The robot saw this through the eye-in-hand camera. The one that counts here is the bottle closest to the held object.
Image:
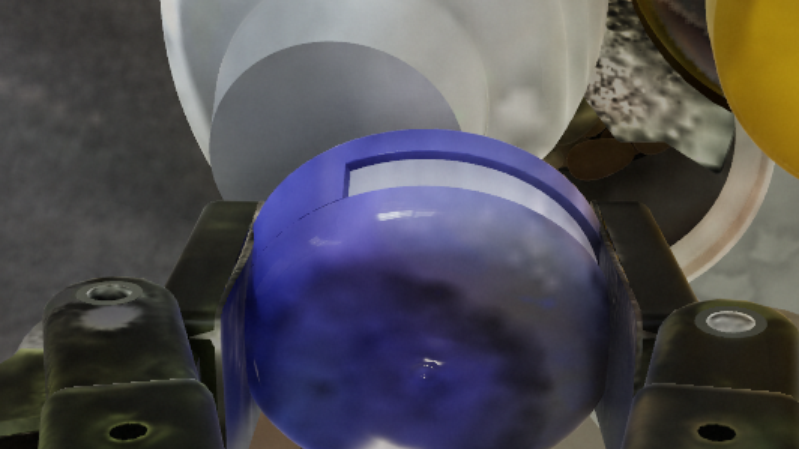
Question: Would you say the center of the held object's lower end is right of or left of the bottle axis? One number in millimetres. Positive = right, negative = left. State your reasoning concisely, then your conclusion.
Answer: Leading end at (427, 270), bottle at (336, 160)
Gap along the axis ≈ 11.9 mm
Pushed straight on, it lands at (435, 215)
Its miss has a component of 109.1 px right
Scale that way ≈ 8.48 px/mm
Offset = 109.1 / 8.48 = 12.9 mm
Answer: 12.9
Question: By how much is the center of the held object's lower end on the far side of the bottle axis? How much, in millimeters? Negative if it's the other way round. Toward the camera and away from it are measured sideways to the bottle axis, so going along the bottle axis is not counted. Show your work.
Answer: Leading end at (427, 270), bottle at (336, 160)
Gap along the axis ≈ 11.9 mm
Pushed straight on, it lands at (435, 215)
Its miss has a component of 31.9 px farther from the camera
Scale that way ≈ 7.33 px/mm
Offset = 31.9 / 7.33 = 4.4 mm
Answer: 4.4
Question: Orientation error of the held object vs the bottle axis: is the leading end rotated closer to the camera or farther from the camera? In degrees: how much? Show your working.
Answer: If it were straight, the held object would be seen about 33° from end-on
It's seen about 43° from end-on
Its back end leans 43 - 33 = 10° farther from the camera, so its leading end points closer to the camera
Answer: Closer, 10°
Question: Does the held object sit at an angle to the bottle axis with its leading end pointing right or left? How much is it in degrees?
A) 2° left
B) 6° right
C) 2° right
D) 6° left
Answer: D
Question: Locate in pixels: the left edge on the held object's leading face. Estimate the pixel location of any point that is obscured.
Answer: (248, 243)
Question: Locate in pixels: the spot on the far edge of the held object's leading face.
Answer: (393, 391)
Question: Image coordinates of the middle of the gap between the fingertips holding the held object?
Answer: (426, 276)
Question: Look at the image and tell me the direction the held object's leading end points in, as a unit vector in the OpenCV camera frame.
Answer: [0.01, -0.58, 0.81]
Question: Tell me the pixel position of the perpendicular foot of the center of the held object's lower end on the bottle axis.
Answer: (320, 212)
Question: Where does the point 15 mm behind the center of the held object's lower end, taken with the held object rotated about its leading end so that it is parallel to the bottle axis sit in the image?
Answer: (414, 350)
